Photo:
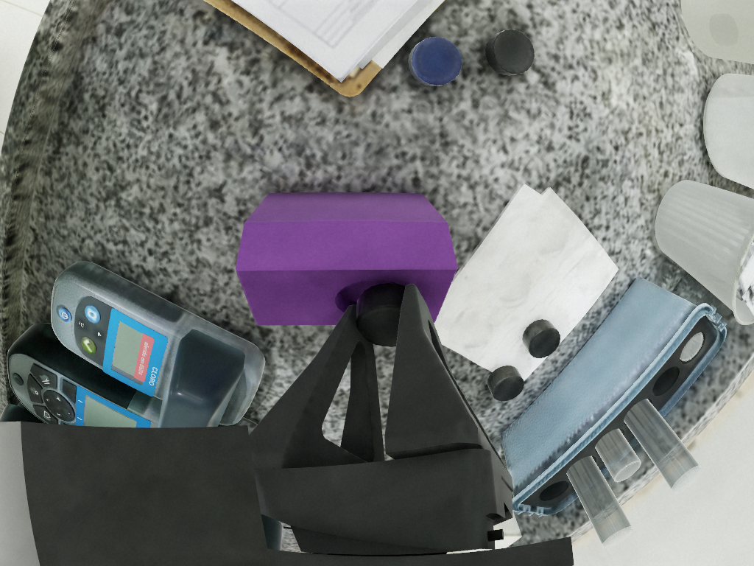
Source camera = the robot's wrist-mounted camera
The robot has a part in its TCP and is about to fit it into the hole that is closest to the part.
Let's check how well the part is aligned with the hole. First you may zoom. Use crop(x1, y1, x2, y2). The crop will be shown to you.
crop(300, 240, 470, 410)
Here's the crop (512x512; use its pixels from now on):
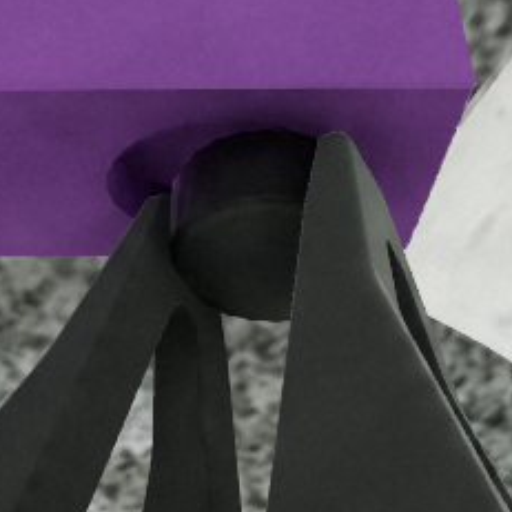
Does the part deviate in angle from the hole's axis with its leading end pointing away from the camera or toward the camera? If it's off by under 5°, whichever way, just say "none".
Away
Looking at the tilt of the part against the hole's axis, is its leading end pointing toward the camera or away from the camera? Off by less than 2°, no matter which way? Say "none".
Away
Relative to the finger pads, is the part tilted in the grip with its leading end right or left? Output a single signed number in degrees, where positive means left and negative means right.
+0.5
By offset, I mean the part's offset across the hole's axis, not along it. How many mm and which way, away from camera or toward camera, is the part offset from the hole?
1.4 mm toward the camera.
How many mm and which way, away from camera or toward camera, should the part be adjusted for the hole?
1.4 mm away from the camera.
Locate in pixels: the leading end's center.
[271, 194]
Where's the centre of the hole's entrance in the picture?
[218, 181]
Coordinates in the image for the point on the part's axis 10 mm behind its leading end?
[270, 249]
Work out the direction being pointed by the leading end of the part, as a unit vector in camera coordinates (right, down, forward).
[0.04, -0.69, 0.72]
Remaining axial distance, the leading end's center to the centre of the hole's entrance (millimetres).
3.6 mm
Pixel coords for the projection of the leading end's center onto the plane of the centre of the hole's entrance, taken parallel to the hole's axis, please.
[269, 171]
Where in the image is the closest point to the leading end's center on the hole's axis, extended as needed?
[220, 203]
